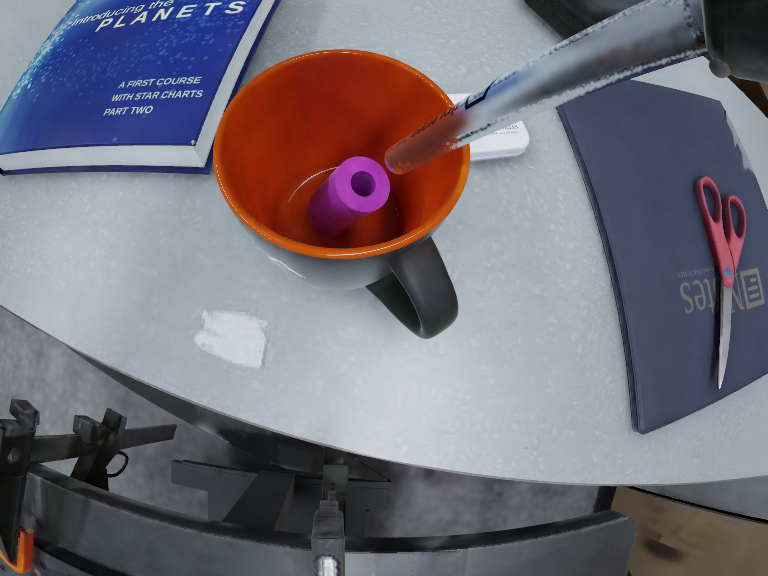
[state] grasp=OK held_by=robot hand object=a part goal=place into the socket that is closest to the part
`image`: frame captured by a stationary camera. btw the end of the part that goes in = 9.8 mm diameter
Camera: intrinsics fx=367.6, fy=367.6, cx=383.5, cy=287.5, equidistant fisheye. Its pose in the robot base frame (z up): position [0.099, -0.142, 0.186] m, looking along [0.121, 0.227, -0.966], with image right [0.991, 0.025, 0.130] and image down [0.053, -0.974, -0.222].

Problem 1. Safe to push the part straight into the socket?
No. Tilt the part's rear end 3° right and 6° up in the image, pivoting on its leading end. Move the part 0.6 mm left. Then push it straight in.

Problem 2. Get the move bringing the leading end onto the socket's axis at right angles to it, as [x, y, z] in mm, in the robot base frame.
[-0.6, 0.0, 0.2]
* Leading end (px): (397, 160)
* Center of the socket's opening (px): (363, 183)
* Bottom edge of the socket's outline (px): (363, 196)
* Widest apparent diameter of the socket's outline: 27 px
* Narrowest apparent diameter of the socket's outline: 24 px
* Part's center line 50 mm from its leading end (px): (492, 108)
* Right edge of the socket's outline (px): (375, 185)
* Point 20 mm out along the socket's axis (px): (385, 167)
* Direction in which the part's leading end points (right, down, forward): [-0.37, -0.07, 0.93]
